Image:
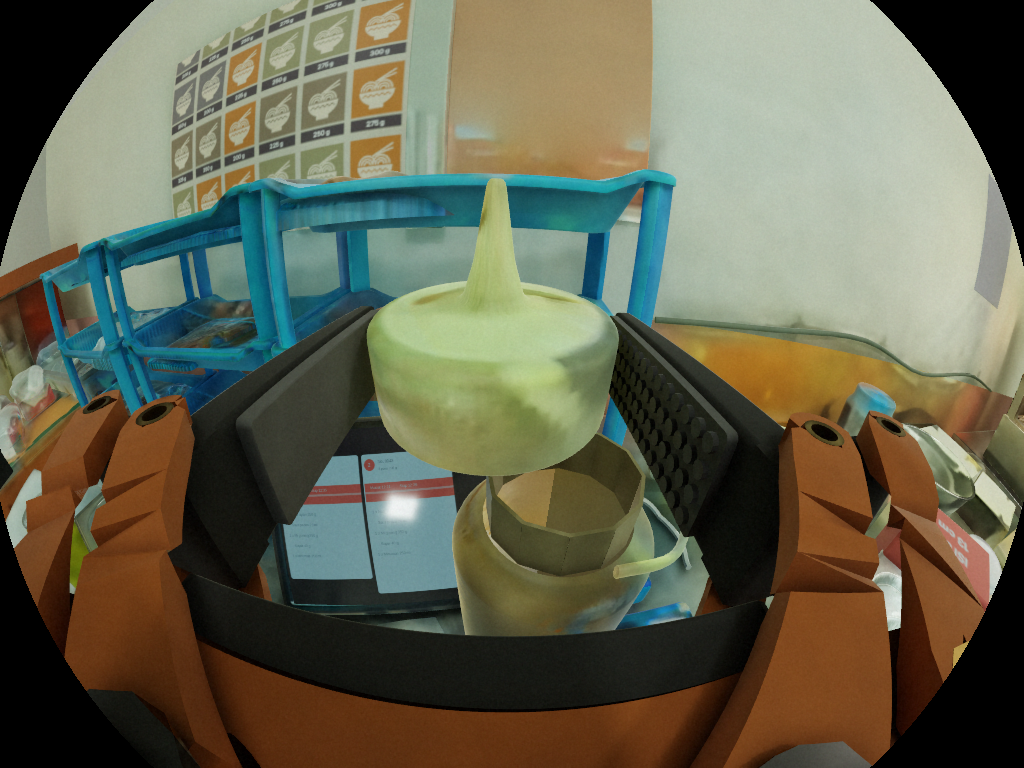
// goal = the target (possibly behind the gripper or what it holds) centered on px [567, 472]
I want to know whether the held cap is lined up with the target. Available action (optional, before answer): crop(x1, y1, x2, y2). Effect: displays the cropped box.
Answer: crop(220, 50, 810, 640)
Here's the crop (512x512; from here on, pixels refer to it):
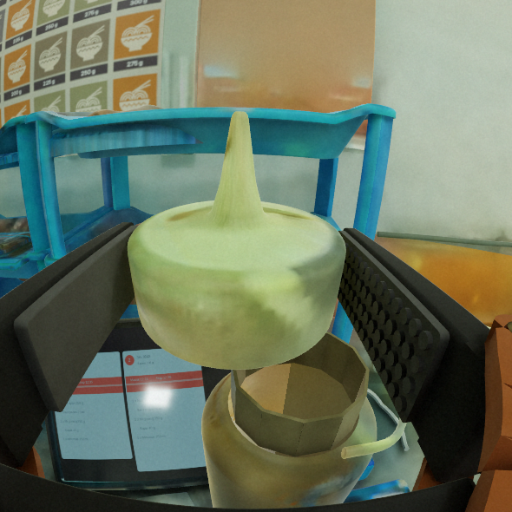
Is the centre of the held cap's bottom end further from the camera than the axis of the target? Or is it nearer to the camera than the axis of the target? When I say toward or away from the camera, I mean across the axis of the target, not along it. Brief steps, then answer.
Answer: Leading end at x=235, y=300, target at x=301, y=366
Gap along the axis ≈ 32.9 mm
Pushed straight on, it lands at x=235, y=371
Its miss has a component of 11.9 px nearer to the camera
Scale that way ≈ 1.7 px/mm
Offset = 11.9 / 1.7 = 7.0 mm
=> nearer
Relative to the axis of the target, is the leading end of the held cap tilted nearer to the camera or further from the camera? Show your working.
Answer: If it were straight, the held cap would be seen about 59° from end-on
It's seen about 56° from end-on
Its back end leans 59 - 56 = 3° nearer to the camera, so its leading end points further from the camera
=> further
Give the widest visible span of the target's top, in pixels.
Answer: 139
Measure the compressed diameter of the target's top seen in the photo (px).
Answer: 94
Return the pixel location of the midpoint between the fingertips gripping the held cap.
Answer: x=237, y=248
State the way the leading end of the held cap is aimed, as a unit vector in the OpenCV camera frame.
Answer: [-0.04, 0.85, 0.53]
